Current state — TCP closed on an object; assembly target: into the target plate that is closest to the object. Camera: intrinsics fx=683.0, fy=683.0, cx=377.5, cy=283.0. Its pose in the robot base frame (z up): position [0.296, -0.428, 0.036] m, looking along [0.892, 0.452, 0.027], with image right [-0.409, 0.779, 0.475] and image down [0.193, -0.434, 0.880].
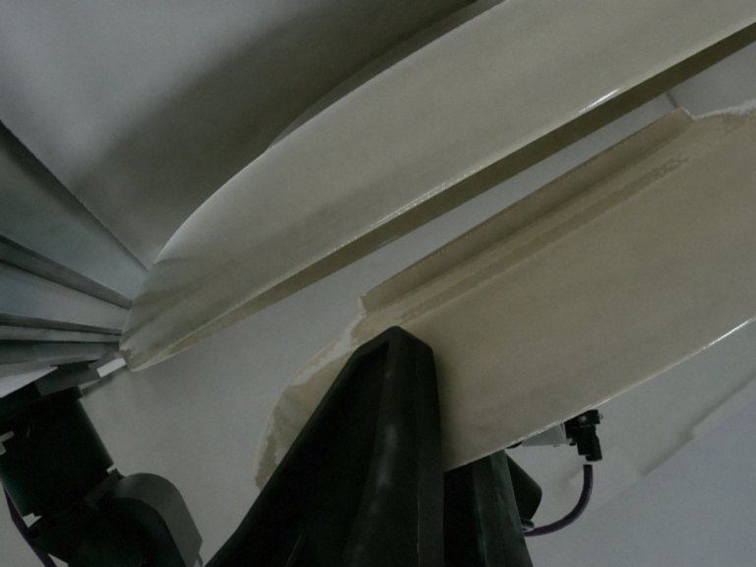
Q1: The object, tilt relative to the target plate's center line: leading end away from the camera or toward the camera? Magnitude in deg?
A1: 0°
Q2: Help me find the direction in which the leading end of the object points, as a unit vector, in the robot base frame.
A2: [0.03, -0.03, -1.00]
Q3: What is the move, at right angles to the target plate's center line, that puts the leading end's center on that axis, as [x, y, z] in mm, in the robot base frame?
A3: [-9.3, -12.5, 0.0]
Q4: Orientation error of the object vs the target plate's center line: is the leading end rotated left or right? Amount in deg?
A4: 3° left
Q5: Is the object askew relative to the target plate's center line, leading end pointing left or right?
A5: Left
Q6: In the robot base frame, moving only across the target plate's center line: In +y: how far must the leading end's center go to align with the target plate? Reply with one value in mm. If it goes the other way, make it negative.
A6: -12.5
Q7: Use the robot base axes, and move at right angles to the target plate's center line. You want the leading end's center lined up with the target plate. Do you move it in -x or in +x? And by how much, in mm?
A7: 9.3 mm -x
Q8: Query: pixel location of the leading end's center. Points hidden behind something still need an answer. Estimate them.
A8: (509, 207)
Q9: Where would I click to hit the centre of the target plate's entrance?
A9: (482, 186)
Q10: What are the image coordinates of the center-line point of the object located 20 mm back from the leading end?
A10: (544, 266)
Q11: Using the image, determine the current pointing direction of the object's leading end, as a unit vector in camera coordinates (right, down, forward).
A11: [-0.51, -0.86, -0.01]
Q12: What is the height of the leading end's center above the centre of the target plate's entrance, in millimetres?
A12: 8.7
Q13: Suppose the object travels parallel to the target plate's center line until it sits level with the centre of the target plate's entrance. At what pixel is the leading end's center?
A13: (495, 181)
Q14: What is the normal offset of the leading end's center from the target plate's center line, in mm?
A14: 15.6
